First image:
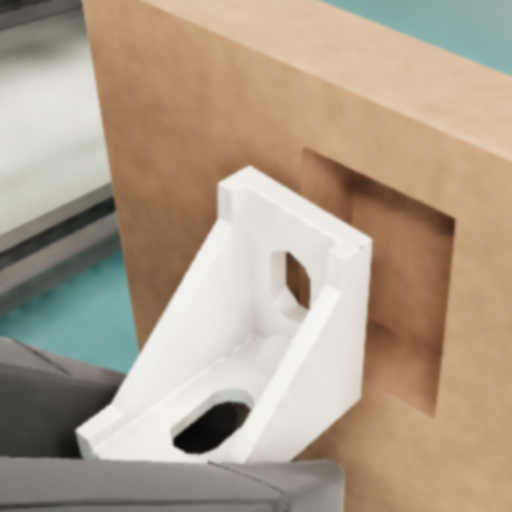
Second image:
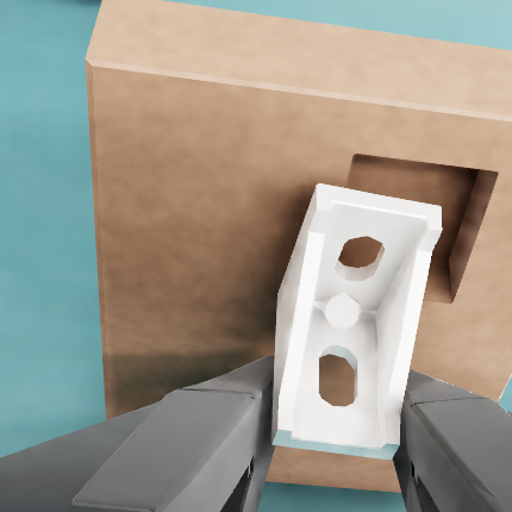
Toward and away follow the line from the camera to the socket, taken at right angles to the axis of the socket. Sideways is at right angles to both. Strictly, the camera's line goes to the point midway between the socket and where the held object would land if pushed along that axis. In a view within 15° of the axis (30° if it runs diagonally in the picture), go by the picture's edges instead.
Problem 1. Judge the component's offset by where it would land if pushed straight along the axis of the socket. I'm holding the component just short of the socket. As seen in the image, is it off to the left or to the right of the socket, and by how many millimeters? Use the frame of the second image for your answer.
To the left, 7.7 mm
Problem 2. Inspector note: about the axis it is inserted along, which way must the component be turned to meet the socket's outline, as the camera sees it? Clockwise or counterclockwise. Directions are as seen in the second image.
counterclockwise
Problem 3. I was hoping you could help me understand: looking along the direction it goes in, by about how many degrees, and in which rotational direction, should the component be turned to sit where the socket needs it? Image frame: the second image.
5° counterclockwise
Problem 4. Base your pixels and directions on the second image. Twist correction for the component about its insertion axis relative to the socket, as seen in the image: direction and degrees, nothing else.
counterclockwise 5°
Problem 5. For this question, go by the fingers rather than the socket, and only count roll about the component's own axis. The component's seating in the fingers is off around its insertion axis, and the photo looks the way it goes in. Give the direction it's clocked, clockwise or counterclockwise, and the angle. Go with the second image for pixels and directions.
clockwise, 13°
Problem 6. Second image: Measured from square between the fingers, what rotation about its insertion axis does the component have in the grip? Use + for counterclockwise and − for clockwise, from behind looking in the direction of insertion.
-13°
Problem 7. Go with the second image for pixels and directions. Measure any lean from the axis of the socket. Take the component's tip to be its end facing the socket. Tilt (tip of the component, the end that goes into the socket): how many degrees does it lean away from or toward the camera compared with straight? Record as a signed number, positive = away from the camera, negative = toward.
-3°
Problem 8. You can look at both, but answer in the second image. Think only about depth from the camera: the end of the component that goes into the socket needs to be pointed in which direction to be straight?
Away from the camera
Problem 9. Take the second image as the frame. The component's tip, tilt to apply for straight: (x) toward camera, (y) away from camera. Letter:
y
